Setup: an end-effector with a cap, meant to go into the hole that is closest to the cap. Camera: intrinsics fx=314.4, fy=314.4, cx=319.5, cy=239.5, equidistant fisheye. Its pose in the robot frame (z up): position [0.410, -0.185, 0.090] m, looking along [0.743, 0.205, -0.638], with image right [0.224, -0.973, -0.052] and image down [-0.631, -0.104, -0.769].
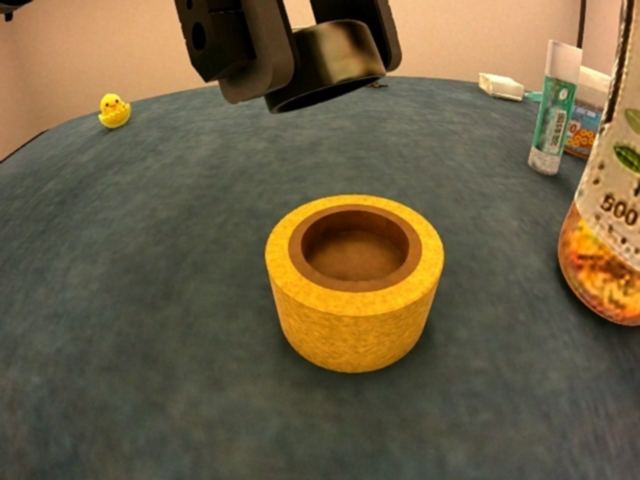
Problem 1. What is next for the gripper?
Swing the cap's back end 19° right and 19° to the near side, pivoting on its leading end. Move the cap 0.63 cm right and 0.66 cm to the near side. Then guide it straight in.

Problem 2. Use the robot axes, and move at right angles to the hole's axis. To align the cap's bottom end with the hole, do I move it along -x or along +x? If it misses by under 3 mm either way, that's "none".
-x

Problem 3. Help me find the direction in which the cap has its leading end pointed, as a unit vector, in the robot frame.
[-0.26, -0.37, -0.89]

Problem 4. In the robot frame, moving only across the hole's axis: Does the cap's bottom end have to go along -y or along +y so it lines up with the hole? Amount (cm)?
-y, 0.73 cm

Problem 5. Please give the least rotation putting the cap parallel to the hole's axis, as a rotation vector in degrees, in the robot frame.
[22, -15, 0]

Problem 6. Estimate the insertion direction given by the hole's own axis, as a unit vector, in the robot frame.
[0.00, 0.00, -1.00]

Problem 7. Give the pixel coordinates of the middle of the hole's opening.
(355, 241)

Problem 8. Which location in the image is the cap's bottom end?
(328, 96)

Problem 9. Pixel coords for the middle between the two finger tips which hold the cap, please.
(314, 55)

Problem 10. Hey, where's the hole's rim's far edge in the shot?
(353, 210)

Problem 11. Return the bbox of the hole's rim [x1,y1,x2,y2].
[300, 210, 409, 281]

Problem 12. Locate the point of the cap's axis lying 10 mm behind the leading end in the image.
(314, 60)

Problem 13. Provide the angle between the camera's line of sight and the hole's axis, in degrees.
50°

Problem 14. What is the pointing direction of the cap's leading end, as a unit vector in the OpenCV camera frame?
[0.35, 0.89, 0.30]

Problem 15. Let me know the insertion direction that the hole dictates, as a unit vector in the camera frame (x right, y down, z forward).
[0.05, 0.77, 0.64]

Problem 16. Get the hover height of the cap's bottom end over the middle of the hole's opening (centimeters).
4.03 cm

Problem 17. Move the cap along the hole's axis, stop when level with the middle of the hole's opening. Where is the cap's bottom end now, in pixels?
(333, 227)
